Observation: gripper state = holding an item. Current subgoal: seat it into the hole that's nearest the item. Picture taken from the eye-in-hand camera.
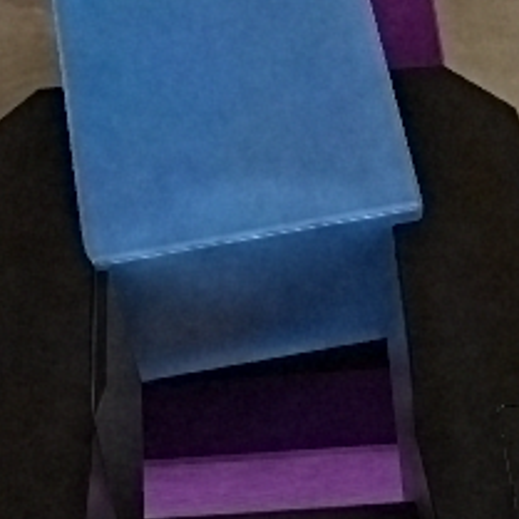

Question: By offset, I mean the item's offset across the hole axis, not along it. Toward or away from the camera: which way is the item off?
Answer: Toward the camera
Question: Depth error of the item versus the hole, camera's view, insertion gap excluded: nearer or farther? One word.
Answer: nearer
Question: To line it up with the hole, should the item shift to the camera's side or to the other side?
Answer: the other side
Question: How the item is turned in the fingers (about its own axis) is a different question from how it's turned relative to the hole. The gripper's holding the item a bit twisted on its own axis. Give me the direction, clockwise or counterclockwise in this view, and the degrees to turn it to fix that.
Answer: Clockwise, 6°
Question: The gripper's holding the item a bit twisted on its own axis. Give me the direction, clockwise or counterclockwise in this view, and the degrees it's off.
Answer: Counterclockwise, 6°
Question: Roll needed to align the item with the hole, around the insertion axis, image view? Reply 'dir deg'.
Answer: cw 6
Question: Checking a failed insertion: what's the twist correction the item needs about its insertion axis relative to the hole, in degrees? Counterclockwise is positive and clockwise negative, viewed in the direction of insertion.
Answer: -6°
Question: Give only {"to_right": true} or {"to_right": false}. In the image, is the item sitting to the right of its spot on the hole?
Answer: {"to_right": false}
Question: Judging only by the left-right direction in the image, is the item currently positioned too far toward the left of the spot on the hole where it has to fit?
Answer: Yes
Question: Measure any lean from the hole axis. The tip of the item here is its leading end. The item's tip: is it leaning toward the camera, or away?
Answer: away
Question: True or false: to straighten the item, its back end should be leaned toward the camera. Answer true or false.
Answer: false
